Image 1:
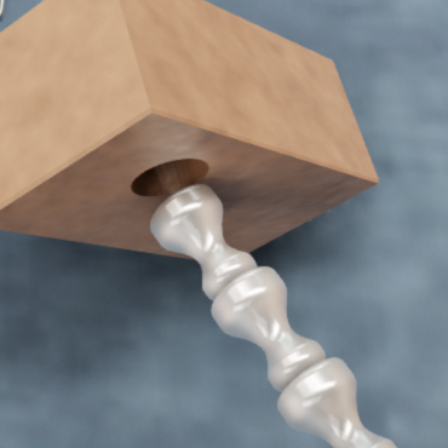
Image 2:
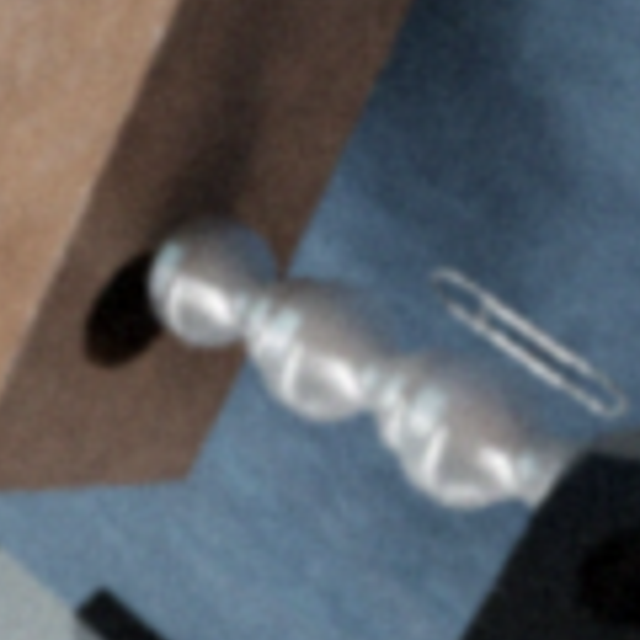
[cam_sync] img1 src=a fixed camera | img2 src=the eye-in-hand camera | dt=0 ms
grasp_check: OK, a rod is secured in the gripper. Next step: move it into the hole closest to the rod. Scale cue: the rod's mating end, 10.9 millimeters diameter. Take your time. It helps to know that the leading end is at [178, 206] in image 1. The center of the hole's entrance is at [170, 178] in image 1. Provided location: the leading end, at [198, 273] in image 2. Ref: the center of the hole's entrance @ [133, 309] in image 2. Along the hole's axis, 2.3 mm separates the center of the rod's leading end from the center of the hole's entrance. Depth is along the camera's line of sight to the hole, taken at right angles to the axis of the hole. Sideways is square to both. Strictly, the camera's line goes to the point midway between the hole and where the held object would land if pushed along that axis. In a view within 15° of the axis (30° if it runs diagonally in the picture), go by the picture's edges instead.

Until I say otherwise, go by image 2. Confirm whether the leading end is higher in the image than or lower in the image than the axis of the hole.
higher
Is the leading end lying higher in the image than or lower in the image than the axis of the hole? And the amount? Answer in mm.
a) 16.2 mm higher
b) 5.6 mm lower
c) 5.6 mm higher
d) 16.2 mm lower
c
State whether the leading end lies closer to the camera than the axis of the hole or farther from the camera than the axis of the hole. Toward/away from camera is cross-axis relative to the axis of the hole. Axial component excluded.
farther
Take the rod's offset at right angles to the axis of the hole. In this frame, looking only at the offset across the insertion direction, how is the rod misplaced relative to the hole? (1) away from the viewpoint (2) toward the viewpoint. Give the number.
1
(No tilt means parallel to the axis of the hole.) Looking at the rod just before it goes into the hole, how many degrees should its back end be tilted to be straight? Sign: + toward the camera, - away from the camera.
-18°
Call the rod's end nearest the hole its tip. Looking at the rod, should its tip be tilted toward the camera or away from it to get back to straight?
toward
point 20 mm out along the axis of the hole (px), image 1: [208, 308]
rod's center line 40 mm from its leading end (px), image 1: [341, 429]
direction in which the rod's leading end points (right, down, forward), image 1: [-0.56, -0.69, 0.47]
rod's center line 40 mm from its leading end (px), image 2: [533, 459]
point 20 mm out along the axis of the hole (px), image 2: [314, 426]
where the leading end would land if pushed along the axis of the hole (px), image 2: [179, 261]
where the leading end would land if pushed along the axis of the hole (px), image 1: [174, 192]
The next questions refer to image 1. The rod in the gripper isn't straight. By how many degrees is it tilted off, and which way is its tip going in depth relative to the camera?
5°, tip away from the camera
